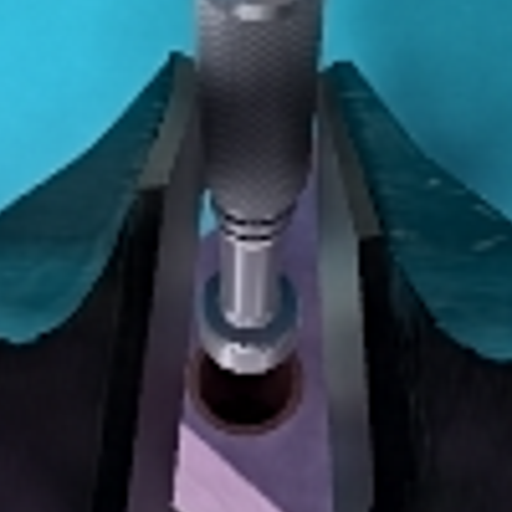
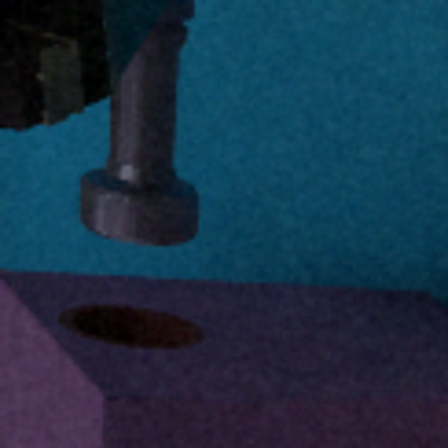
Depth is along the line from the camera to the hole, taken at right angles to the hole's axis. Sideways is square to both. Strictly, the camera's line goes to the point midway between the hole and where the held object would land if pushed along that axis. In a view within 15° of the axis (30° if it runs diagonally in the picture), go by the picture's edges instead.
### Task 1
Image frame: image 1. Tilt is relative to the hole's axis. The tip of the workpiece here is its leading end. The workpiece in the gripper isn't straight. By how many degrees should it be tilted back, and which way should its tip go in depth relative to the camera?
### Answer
1.9°, tip toward the camera
